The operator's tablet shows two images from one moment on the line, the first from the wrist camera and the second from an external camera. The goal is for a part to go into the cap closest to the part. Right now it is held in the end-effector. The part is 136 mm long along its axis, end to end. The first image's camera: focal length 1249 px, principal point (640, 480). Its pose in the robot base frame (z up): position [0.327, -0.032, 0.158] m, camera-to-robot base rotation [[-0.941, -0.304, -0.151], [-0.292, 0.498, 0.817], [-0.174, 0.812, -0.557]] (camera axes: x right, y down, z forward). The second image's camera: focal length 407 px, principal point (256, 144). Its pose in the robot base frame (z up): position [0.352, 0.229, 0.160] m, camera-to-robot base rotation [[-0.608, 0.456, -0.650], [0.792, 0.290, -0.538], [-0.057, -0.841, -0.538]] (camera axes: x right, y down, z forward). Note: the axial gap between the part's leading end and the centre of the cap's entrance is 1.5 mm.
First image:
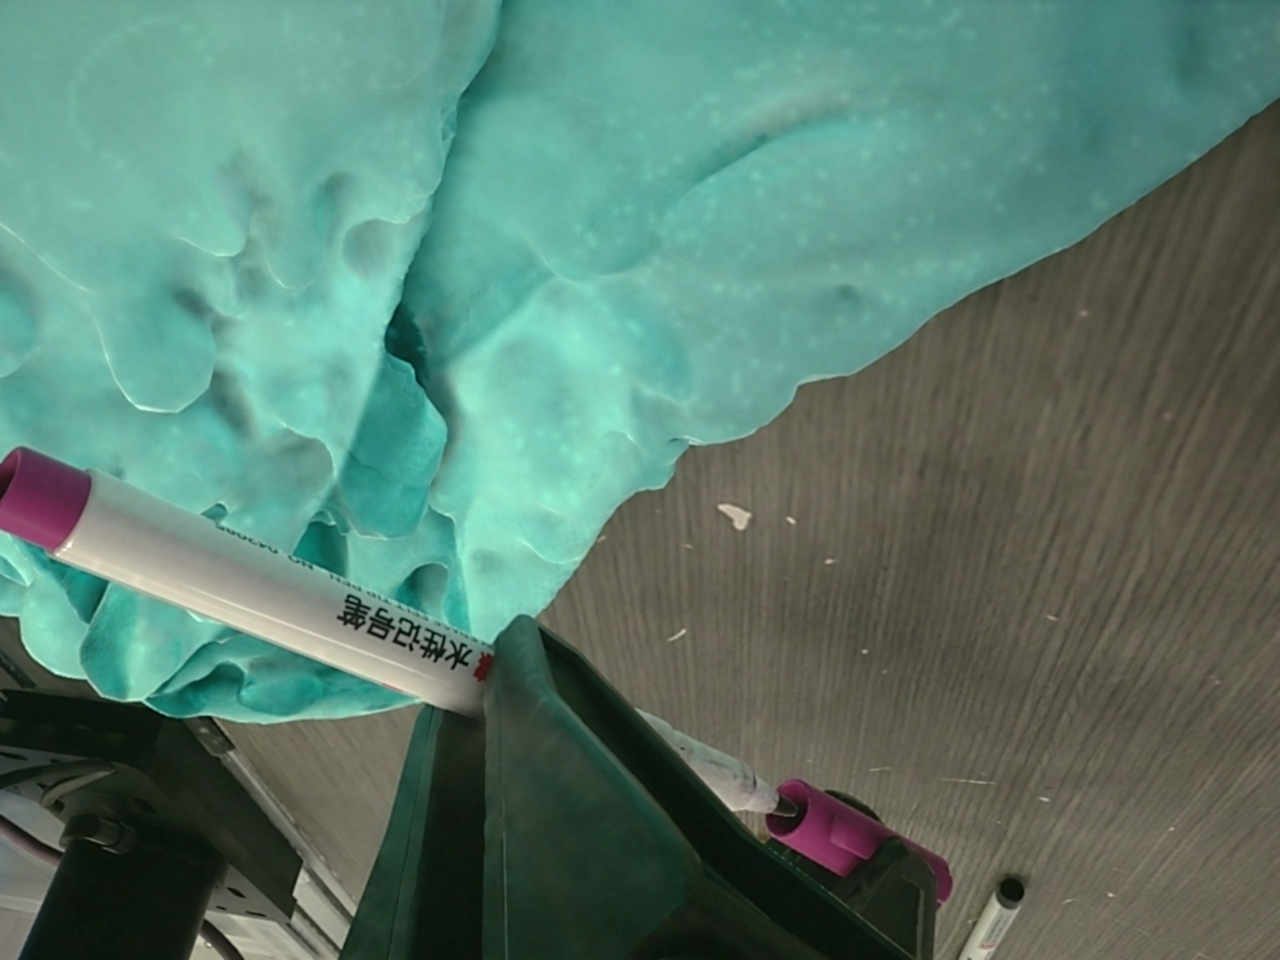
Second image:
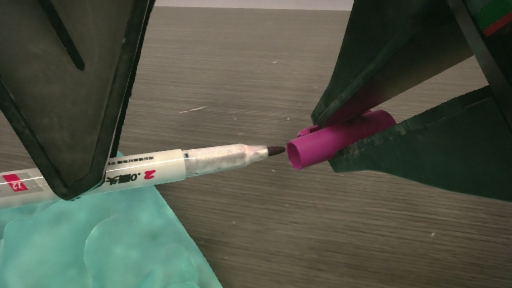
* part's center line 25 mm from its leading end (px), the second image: (217, 159)
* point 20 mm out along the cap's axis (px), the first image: (707, 762)
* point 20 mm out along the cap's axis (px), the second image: (241, 173)
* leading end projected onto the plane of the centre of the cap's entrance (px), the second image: (288, 147)
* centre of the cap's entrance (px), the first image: (787, 808)

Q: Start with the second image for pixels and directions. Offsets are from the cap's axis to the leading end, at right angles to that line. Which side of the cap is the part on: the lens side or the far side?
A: the far side

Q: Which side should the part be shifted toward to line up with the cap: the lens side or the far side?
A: the lens side
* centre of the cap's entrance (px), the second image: (293, 155)
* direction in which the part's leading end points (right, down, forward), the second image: [0.93, -0.13, 0.34]
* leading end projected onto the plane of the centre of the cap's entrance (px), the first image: (800, 814)
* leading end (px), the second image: (285, 148)

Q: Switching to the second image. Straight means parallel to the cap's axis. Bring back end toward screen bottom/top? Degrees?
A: Toward screen bottom, 9.4°

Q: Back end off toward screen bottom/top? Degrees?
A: Toward screen top, 9.4°
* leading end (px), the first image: (794, 811)
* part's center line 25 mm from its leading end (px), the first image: (700, 771)
